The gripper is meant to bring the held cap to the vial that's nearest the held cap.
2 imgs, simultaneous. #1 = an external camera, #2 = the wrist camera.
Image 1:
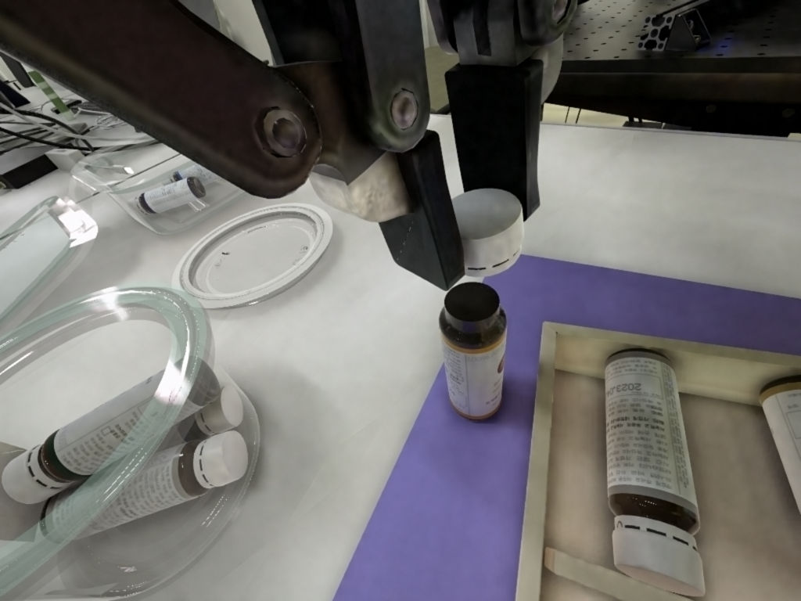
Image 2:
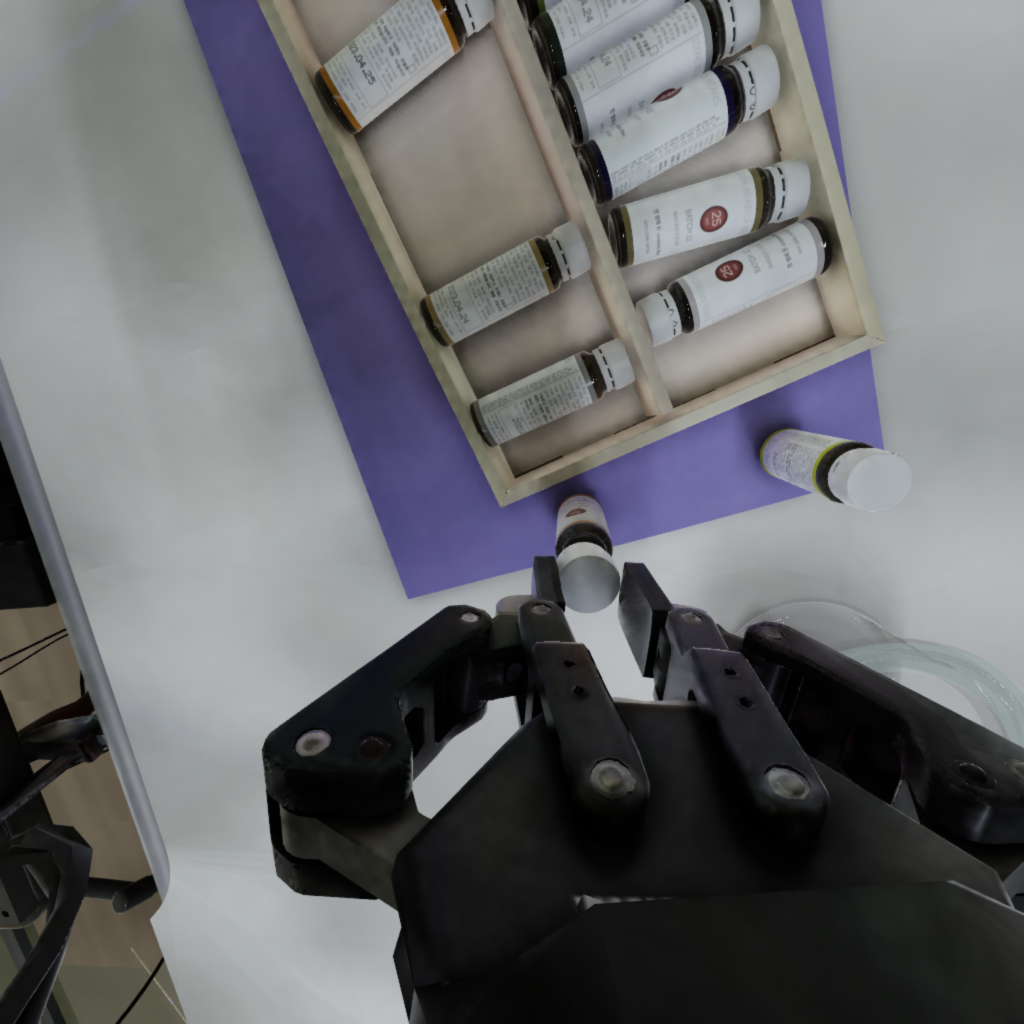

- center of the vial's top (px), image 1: (471, 300)
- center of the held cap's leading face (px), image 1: (482, 250)
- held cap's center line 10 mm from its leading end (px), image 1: (479, 222)
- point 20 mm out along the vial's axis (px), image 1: (469, 254)
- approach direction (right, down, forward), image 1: [0.18, 0.68, 0.71]
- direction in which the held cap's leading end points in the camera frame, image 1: [0.28, 0.63, 0.73]
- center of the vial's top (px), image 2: (584, 558)
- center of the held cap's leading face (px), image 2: (583, 569)
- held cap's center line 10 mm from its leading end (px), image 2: (587, 580)
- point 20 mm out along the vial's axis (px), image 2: (586, 576)
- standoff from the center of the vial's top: 21.8 mm
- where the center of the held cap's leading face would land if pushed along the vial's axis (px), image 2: (581, 549)
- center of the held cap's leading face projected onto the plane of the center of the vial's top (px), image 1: (483, 302)
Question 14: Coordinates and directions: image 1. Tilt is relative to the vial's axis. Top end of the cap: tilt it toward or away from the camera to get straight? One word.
away
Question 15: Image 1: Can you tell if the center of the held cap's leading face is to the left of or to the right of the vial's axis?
right
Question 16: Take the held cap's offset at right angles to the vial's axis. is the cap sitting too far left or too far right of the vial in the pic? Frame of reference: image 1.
too far right
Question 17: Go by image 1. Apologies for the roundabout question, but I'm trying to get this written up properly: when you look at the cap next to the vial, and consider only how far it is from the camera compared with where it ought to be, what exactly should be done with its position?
Move it farther from the camera
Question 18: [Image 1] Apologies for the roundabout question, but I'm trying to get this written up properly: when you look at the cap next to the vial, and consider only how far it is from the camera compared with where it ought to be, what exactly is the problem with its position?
It's too close to the camera
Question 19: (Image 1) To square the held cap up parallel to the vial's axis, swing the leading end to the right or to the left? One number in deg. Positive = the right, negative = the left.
-5
